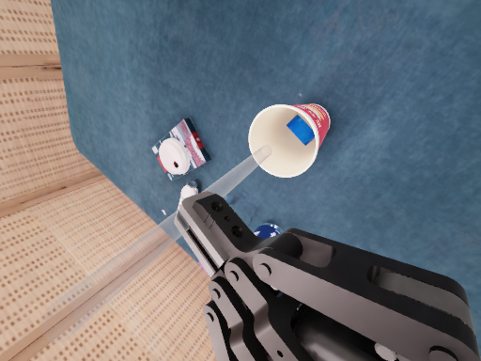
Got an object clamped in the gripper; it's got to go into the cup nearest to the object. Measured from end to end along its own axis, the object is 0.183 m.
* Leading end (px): [266, 150]
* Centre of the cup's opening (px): [280, 143]
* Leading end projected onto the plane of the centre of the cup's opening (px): [278, 142]
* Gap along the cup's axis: 29.3 mm
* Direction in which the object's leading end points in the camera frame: [0.45, -0.40, 0.80]
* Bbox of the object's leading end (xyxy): [261, 144, 272, 155]
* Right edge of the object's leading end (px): [272, 151]
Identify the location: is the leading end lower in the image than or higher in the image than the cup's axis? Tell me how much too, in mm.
Higher, 0.9 mm
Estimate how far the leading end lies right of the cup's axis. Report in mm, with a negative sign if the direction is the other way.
-1.4
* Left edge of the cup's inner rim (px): [249, 138]
